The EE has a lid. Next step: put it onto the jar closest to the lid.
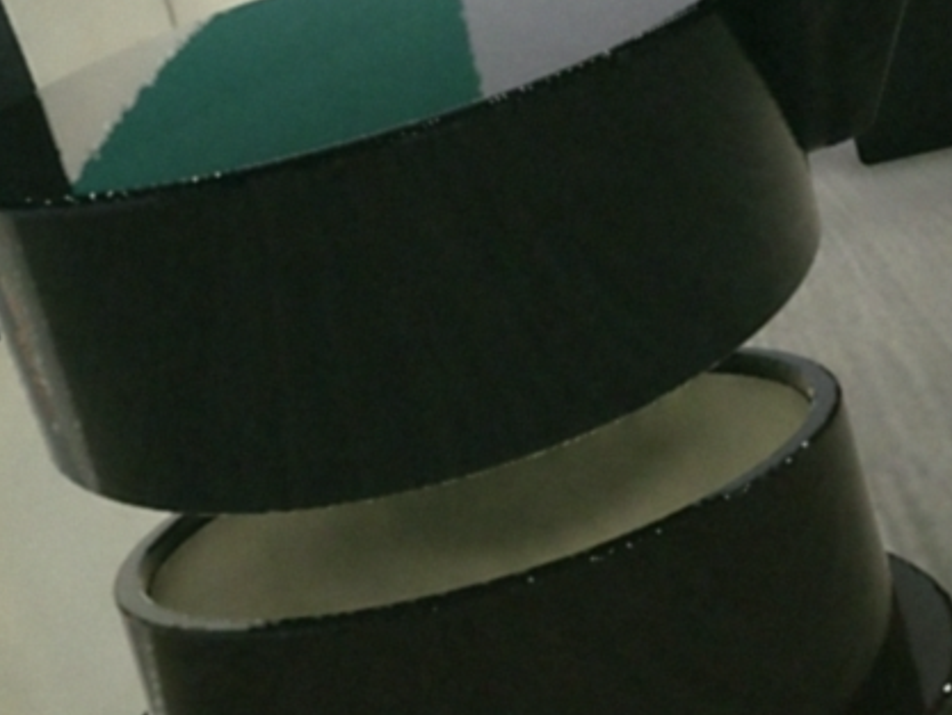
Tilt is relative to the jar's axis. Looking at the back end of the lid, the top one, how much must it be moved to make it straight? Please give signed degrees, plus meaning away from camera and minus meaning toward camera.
+13°
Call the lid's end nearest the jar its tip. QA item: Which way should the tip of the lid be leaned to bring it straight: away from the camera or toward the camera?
The tip should be leaned 13° toward the camera.
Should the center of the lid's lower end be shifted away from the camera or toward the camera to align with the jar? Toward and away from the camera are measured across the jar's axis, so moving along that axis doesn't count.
Toward
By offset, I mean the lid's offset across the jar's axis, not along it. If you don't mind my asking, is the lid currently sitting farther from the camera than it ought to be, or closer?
farther
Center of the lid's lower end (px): (423, 295)
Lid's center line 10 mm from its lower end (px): (375, 133)
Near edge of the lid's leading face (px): (476, 477)
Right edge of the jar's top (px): (826, 361)
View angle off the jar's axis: 75°
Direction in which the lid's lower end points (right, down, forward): [0.26, 0.92, 0.29]
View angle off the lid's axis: 69°
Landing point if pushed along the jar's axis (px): (464, 440)
